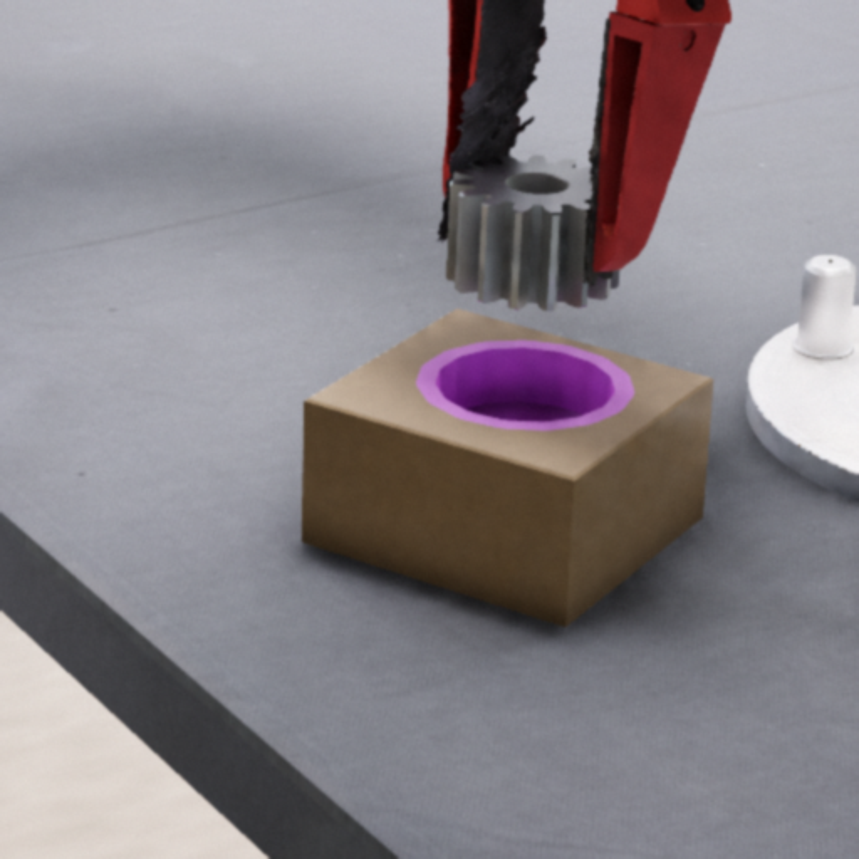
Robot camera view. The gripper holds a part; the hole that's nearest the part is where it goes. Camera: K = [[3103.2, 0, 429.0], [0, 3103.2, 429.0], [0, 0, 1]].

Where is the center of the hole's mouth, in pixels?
(525,383)
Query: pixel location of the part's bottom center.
(532,279)
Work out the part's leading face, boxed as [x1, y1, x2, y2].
[445, 248, 617, 311]
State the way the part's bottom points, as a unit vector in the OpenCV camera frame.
[-0.04, 0.91, 0.41]
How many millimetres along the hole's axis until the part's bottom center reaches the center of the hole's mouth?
25 mm
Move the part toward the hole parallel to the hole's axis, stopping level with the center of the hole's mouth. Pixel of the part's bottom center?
(527,372)
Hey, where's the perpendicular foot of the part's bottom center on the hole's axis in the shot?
(530,290)
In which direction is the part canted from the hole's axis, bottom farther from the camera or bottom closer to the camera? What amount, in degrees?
Closer, 1°
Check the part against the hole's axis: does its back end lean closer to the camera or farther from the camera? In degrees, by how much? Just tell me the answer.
Farther, 1°
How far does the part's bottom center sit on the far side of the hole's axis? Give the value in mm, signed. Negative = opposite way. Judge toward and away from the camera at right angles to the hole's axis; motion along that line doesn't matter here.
7
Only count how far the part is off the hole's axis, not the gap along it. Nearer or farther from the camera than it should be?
farther
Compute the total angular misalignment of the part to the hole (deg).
1°
